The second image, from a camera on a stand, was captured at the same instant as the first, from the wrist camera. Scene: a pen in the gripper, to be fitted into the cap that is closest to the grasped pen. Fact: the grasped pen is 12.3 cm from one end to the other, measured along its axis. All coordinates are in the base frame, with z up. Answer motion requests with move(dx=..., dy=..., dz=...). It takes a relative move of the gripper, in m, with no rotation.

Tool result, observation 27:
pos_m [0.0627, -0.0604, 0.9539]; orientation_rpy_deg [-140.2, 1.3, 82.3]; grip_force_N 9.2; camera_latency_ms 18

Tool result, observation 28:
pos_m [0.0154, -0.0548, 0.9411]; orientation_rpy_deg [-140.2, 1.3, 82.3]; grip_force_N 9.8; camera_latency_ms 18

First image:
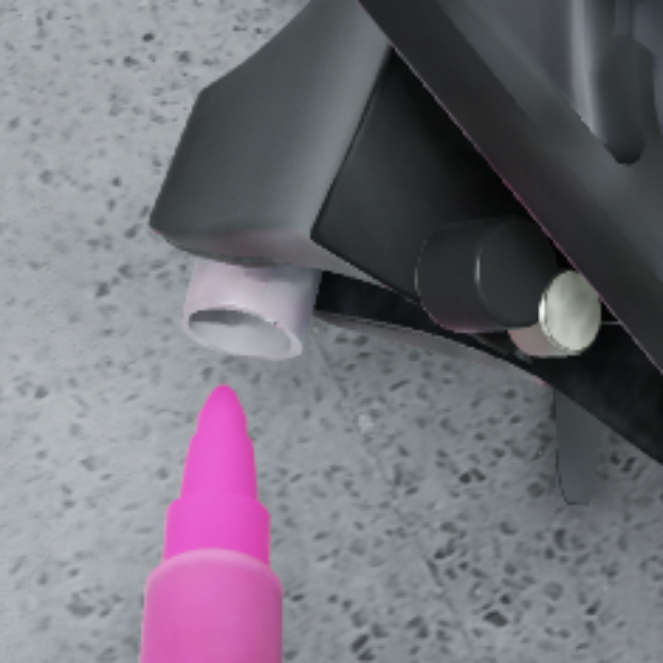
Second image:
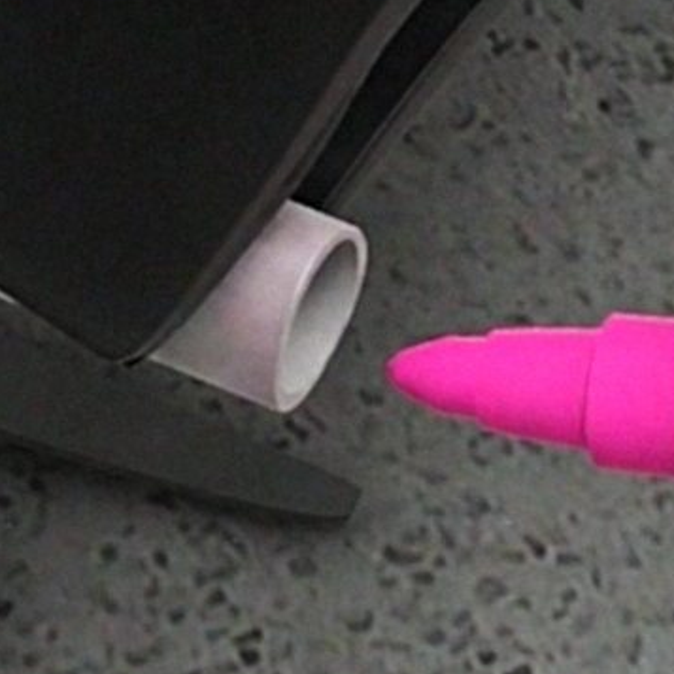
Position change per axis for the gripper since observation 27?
[-0.0473, 0.0056, -0.0128]
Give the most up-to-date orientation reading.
[-140.2, 1.3, 82.3]
